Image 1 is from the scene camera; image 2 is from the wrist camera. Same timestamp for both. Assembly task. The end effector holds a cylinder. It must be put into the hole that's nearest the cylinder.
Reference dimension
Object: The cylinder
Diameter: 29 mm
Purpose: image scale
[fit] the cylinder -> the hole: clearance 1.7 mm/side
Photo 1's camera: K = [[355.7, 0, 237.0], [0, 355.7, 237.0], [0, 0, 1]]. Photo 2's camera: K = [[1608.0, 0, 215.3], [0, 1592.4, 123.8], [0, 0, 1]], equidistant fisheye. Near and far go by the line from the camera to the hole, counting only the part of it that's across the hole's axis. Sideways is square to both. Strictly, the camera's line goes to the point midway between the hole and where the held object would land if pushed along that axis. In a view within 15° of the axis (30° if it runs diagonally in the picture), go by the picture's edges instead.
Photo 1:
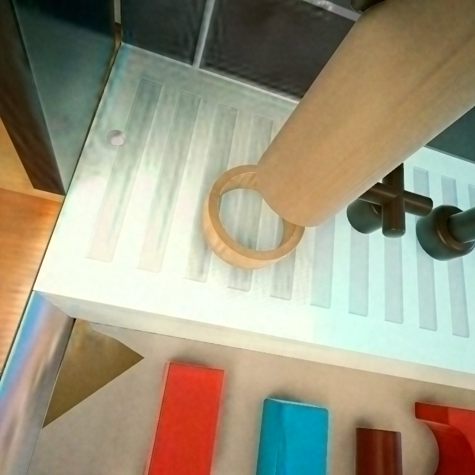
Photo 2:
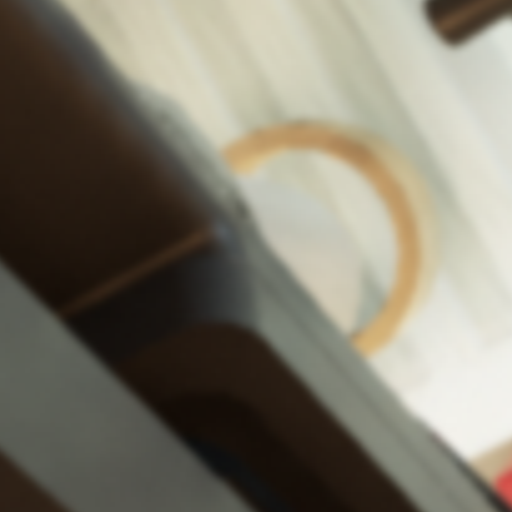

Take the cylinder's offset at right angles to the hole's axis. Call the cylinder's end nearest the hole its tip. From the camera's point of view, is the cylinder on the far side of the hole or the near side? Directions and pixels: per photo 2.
The near side

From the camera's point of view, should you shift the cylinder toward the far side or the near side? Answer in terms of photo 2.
The far side

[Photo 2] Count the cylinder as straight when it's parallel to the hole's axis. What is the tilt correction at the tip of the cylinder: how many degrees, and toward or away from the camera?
4° toward the camera

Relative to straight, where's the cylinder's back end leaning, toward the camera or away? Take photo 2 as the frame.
It's leaning toward the camera.

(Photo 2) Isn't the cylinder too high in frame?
No

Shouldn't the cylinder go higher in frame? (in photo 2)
Yes

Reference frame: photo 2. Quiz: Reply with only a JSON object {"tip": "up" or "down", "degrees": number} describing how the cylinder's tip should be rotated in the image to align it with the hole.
{"tip": "up", "degrees": 9}

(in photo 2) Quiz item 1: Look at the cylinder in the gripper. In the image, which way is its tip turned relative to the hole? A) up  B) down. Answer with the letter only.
B

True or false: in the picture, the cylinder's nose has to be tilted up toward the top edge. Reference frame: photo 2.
True
